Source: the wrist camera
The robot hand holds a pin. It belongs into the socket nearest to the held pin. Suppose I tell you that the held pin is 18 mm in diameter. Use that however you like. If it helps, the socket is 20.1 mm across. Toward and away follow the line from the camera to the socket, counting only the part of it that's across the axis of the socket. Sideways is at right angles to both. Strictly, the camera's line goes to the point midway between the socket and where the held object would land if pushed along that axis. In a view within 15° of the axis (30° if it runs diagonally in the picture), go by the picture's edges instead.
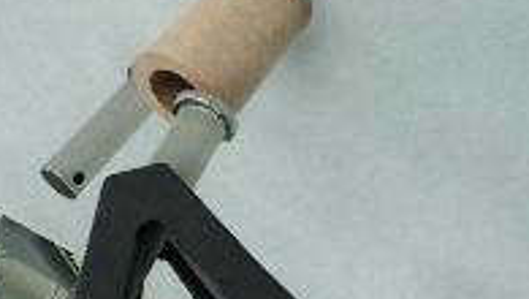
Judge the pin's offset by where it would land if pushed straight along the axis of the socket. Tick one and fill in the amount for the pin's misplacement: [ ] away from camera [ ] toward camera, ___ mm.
Toward camera, 13.8 mm

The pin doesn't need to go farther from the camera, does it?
Yes, it does.

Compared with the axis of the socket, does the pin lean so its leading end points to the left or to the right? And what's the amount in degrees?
8 deg left

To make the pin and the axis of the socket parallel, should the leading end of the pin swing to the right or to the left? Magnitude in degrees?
8 deg right
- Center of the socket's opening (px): (178, 97)
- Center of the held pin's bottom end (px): (207, 113)
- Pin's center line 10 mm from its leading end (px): (190, 143)
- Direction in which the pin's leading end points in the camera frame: [0.40, -0.76, 0.51]
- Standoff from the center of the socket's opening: 5.7 mm
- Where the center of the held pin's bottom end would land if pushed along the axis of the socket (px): (219, 98)
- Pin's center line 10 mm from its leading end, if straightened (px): (185, 140)
